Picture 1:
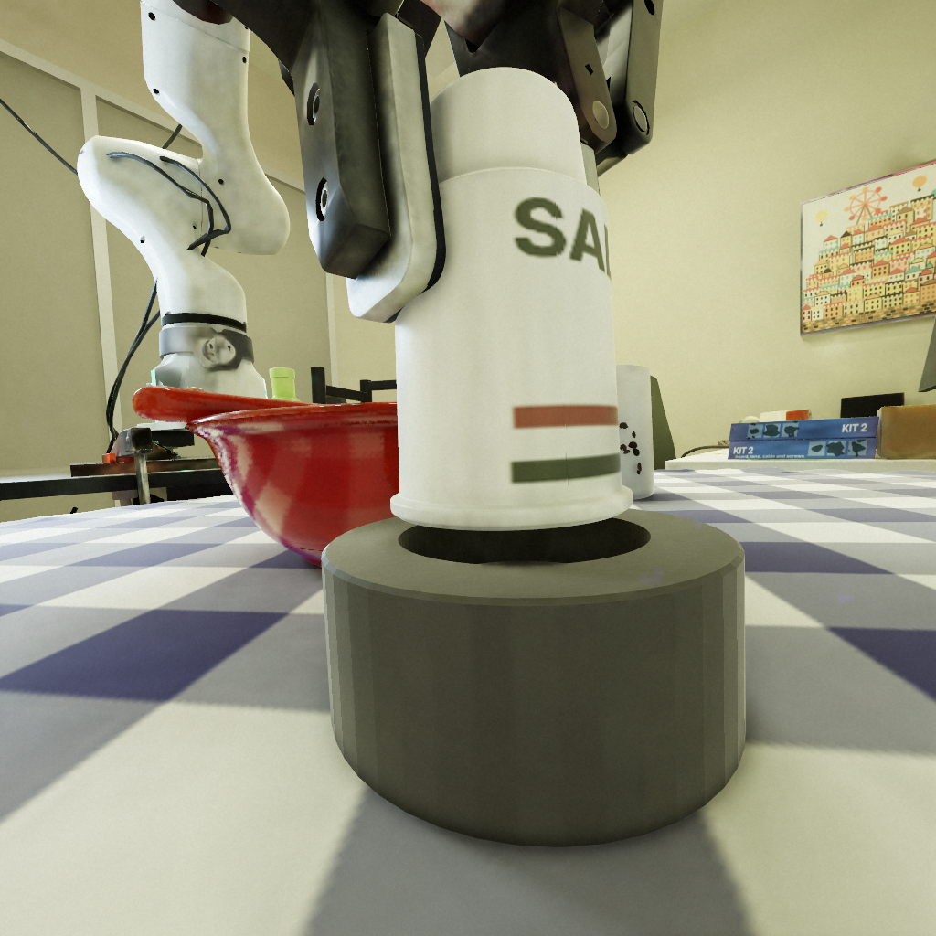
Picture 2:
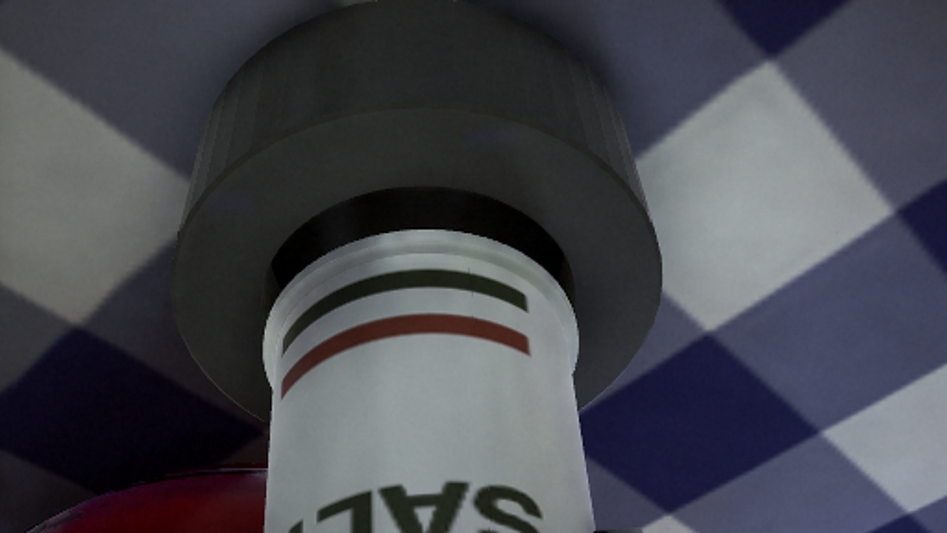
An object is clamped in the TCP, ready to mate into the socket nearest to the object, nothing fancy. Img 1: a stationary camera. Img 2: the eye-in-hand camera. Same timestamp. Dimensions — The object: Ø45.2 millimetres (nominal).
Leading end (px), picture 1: (508, 507)
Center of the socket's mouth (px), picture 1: (519, 530)
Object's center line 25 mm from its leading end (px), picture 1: (503, 377)
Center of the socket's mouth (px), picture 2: (420, 310)
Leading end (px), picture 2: (422, 343)
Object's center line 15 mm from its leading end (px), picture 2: (425, 423)
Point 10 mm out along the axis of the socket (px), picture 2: (421, 360)
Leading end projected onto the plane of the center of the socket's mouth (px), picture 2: (421, 323)
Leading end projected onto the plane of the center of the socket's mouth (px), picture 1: (509, 528)

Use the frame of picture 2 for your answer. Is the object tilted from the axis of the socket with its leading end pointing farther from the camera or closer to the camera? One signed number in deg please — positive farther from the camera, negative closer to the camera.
+1

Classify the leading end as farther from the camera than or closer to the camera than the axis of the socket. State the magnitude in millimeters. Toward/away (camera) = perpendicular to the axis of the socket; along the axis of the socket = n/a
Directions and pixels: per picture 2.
2.7 mm farther

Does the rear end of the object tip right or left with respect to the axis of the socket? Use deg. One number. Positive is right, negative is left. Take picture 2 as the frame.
+1

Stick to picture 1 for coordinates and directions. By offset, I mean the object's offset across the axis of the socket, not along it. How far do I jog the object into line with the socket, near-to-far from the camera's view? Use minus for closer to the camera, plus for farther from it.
-1.9 mm

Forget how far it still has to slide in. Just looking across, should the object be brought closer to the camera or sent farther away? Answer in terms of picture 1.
closer
